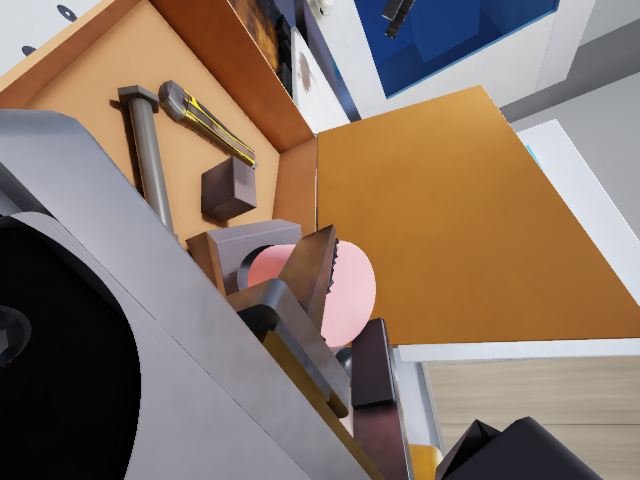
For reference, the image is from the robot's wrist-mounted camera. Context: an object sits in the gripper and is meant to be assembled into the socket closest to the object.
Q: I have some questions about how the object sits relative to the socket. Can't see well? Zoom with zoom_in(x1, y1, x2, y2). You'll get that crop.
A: zoom_in(190, 210, 380, 400)
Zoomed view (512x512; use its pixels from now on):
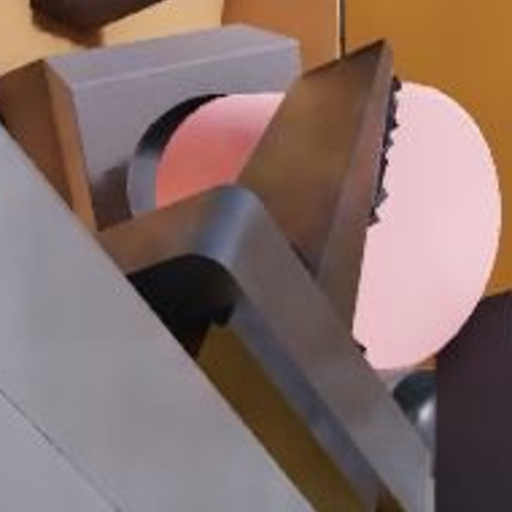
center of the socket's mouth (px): (211, 174)
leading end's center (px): (243, 183)
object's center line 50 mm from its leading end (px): (342, 210)
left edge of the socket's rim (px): (126, 191)
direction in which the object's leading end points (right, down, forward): [-0.59, 0.01, 0.81]
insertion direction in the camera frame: [-0.53, -0.19, 0.82]
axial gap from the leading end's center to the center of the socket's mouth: 27.1 mm
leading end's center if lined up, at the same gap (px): (244, 202)
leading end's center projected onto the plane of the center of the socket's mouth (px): (210, 156)
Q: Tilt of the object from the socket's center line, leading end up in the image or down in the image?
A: down
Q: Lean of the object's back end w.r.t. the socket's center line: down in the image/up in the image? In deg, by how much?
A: up, 11°
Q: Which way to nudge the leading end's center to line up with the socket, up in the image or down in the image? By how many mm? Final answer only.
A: down, 6.1 mm
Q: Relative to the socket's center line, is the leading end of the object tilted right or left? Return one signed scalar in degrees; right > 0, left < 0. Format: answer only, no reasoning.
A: -4
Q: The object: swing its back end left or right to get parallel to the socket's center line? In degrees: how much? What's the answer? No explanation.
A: left, 4°
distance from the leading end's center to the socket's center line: 6.1 mm
